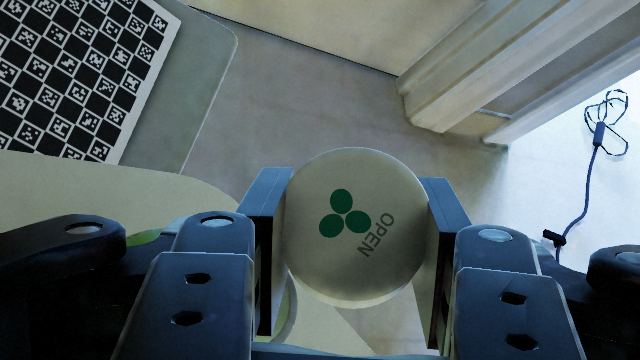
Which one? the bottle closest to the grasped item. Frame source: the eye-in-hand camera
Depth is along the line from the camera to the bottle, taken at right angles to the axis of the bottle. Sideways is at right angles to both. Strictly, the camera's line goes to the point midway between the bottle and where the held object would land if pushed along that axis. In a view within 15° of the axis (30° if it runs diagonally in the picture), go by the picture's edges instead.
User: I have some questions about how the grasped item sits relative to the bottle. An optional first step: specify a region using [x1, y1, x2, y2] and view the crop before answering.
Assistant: [130, 10, 480, 360]
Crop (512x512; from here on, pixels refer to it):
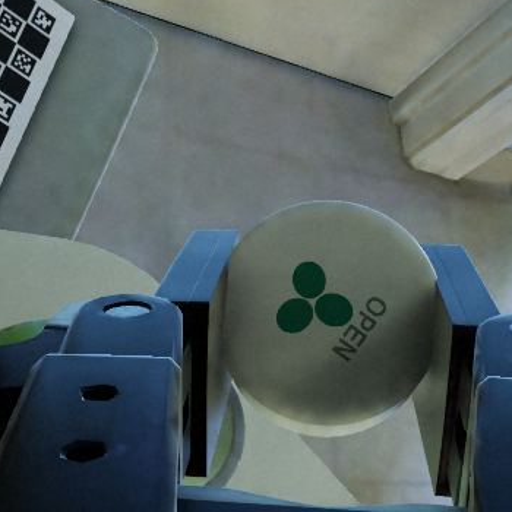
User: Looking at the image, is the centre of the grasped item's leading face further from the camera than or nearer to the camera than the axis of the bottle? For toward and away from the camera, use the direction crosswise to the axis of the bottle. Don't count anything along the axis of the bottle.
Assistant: Further
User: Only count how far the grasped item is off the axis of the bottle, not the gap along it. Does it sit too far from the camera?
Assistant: Yes.
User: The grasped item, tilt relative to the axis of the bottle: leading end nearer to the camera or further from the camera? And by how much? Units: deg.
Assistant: 28° further
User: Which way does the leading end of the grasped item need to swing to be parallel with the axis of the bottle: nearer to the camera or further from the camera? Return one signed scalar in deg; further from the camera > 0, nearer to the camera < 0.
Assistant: -28
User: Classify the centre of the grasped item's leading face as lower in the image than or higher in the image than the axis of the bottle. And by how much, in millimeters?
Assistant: 0.5 mm higher
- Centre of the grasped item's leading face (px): [325, 332]
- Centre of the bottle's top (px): [170, 423]
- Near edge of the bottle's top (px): [97, 464]
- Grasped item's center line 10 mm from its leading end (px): [326, 318]
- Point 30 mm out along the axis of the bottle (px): [258, 374]
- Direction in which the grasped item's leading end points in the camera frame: [0.03, 0.28, 0.96]
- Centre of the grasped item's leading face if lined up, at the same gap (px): [214, 398]
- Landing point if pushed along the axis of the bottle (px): [274, 361]
